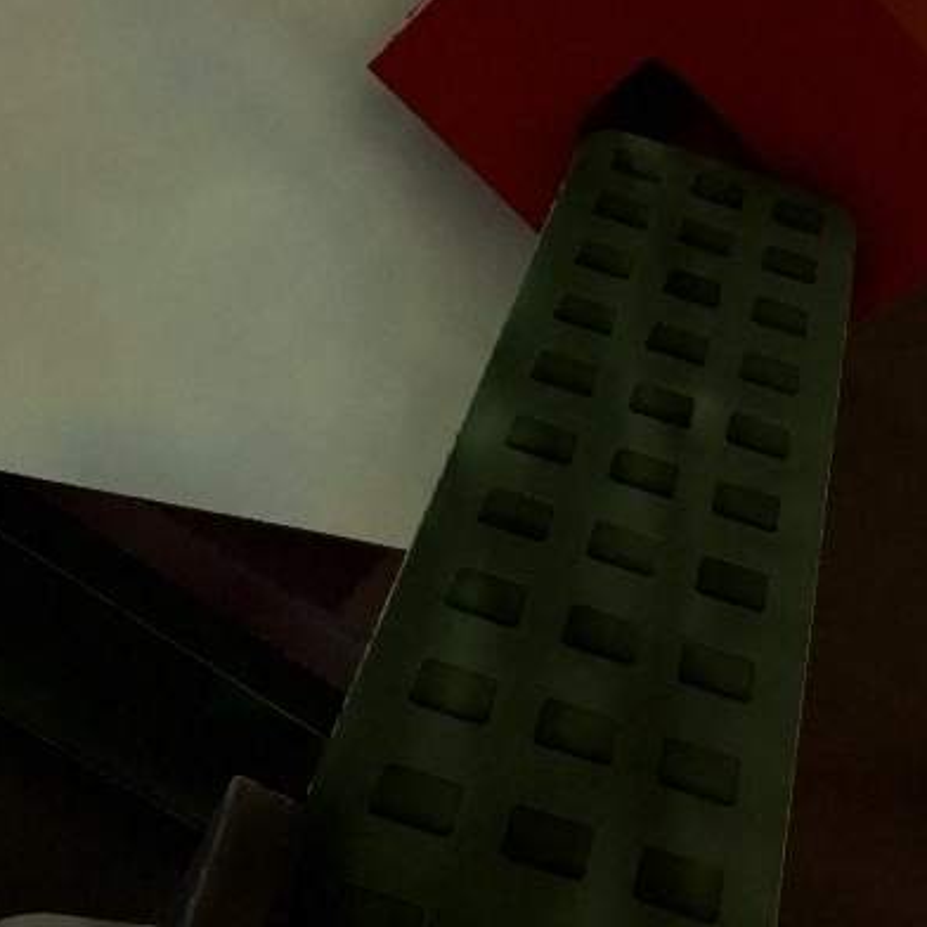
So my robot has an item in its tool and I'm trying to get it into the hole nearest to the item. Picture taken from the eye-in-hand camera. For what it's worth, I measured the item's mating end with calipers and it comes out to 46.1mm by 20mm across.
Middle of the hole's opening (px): (710, 197)
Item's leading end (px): (711, 204)
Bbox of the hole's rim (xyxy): [562, 50, 859, 330]
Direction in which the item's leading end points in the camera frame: [0.20, -0.61, 0.77]
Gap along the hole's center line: 2.4 mm
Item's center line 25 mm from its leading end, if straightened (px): (679, 285)
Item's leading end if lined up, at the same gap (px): (708, 204)
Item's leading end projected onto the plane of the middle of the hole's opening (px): (714, 196)
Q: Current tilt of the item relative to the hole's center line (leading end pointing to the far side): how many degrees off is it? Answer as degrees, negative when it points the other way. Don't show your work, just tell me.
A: -1
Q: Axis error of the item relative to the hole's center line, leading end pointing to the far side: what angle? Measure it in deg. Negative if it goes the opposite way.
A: -1
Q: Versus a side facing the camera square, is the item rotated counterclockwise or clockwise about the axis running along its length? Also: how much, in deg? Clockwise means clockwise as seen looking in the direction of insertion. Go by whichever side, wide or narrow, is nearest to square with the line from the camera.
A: 4° clockwise
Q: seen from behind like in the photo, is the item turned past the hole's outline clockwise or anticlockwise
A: anticlockwise
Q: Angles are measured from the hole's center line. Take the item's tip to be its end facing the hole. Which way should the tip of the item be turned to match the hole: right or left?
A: Right
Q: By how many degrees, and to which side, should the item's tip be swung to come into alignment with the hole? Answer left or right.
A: 3 degrees, right
